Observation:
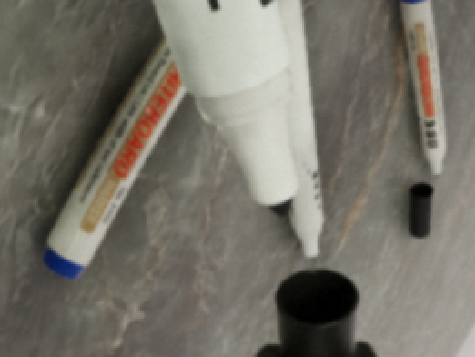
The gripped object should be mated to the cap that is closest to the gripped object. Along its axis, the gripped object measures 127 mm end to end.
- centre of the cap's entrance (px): (317, 295)
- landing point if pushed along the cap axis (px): (289, 299)
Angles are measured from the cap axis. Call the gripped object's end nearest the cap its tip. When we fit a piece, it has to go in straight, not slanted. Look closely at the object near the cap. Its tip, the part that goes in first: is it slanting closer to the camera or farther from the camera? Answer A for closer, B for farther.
B
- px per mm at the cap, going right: 6.0
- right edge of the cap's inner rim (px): (353, 293)
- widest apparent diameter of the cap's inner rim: 73 px
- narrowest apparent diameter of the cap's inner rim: 50 px
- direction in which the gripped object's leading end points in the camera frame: [0.22, 0.84, 0.50]
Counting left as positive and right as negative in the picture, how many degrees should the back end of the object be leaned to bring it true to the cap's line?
-11.3°
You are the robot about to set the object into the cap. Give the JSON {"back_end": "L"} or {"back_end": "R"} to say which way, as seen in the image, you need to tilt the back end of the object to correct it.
{"back_end": "R"}
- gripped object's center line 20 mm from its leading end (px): (245, 95)
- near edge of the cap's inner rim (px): (318, 322)
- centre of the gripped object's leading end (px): (284, 214)
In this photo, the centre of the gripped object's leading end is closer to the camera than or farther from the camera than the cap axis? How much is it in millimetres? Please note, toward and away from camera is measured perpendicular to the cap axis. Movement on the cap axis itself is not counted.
0.6 mm closer
